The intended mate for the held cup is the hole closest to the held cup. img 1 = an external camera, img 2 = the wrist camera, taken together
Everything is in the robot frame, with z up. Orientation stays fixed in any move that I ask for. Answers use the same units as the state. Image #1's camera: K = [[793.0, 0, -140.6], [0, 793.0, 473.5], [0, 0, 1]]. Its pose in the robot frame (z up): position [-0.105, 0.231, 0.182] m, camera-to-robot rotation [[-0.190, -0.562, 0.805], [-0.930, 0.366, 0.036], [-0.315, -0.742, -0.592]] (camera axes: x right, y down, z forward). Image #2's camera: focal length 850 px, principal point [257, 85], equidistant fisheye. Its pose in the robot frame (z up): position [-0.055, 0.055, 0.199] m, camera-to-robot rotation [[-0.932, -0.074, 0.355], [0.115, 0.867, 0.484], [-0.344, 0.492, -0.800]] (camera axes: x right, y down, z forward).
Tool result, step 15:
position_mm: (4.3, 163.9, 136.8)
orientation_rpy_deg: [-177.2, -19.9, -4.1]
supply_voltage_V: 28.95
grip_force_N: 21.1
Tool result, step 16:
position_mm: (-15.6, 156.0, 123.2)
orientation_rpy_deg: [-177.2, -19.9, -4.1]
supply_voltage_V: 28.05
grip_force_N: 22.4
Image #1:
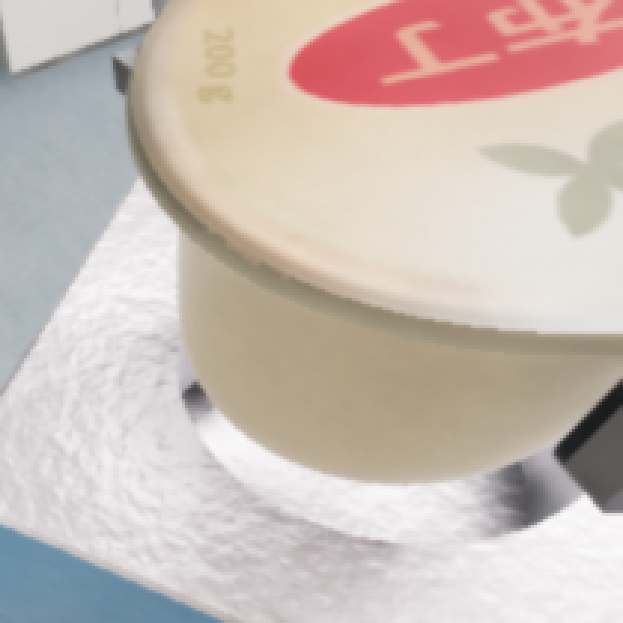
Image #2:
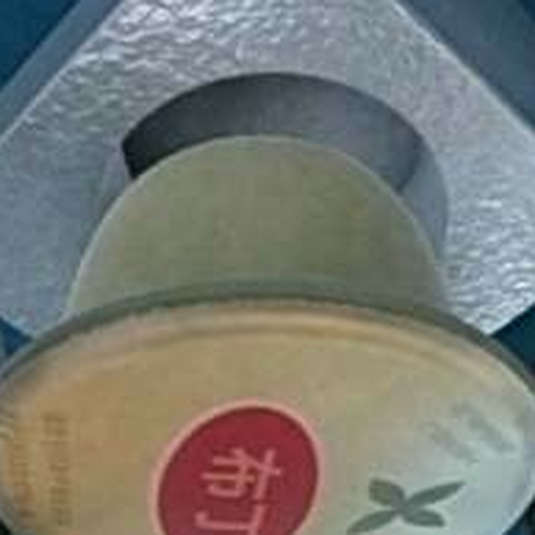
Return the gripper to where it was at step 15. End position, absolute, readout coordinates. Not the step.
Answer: (4.3, 163.9, 136.8)
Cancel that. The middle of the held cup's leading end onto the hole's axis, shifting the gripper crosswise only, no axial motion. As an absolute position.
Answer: (-18.4, 153.6, 122.1)
